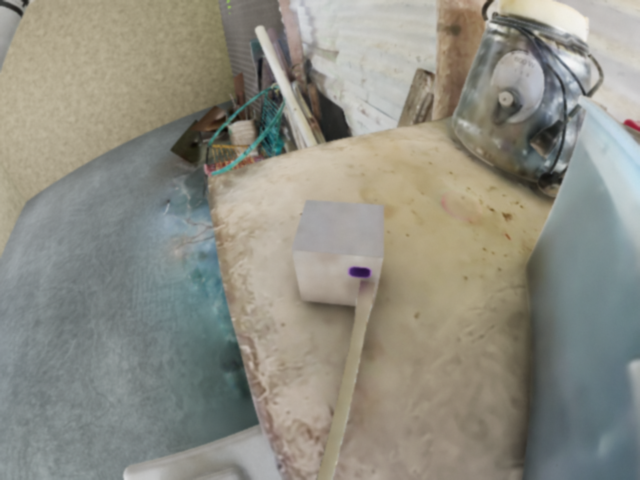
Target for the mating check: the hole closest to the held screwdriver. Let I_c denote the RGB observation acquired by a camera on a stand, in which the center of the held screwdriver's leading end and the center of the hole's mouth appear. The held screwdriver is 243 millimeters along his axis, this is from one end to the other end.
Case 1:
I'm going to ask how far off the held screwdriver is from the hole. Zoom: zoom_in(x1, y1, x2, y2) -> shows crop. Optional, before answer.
zoom_in(310, 250, 410, 350)
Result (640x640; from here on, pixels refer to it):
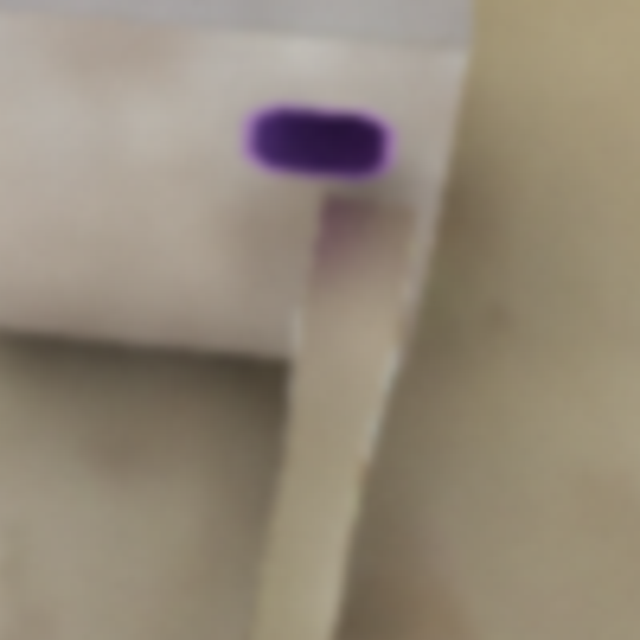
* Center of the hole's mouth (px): (319, 143)
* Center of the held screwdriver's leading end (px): (370, 204)
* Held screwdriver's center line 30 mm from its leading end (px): (312, 527)
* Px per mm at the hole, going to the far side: 7.4
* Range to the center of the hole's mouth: 14.7 cm
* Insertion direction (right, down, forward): [0.16, -0.73, 0.67]
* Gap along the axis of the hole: 1.6 mm
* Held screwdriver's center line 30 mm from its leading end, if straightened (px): (344, 537)
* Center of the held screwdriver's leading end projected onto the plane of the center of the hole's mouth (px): (371, 188)

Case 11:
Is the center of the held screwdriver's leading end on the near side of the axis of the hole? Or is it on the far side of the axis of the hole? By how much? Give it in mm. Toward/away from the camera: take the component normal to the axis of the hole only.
Far side, 5.7 mm

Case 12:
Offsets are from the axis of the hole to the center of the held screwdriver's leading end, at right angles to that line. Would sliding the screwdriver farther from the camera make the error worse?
Yes

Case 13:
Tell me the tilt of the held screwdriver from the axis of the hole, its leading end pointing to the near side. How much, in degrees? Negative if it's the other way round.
-2
